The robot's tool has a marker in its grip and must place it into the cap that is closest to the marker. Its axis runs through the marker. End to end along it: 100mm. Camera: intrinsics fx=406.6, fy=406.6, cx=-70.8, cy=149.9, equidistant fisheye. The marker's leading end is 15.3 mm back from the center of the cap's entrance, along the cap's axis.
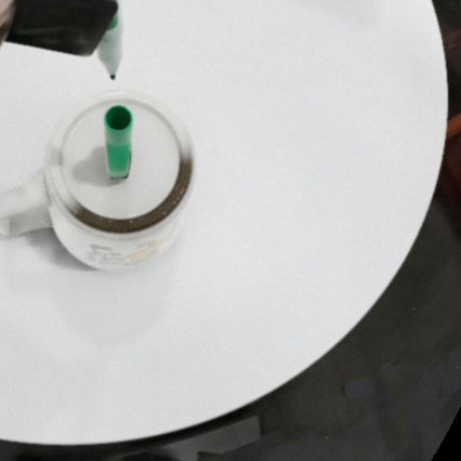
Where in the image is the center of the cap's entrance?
[118, 118]
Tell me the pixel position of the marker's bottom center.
[113, 80]
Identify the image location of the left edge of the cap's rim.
[105, 118]
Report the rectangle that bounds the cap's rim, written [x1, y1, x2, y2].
[105, 106, 131, 130]
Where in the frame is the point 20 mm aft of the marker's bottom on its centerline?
[108, 40]
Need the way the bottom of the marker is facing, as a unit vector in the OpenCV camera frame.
[0.42, 0.45, 0.79]
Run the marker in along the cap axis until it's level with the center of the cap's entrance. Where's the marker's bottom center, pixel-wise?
[114, 101]
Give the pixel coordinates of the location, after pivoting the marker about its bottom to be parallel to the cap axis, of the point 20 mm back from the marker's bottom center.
[111, 46]
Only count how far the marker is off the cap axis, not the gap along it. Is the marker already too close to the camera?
No
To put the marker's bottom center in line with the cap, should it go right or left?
Right
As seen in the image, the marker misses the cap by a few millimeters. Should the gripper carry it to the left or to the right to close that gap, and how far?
To the right, 1.6 mm
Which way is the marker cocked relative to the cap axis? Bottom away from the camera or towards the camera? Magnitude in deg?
Towards, 7 degrees
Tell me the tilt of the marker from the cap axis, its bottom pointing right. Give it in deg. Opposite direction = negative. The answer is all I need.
2
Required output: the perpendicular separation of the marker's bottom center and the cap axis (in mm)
6.8 mm
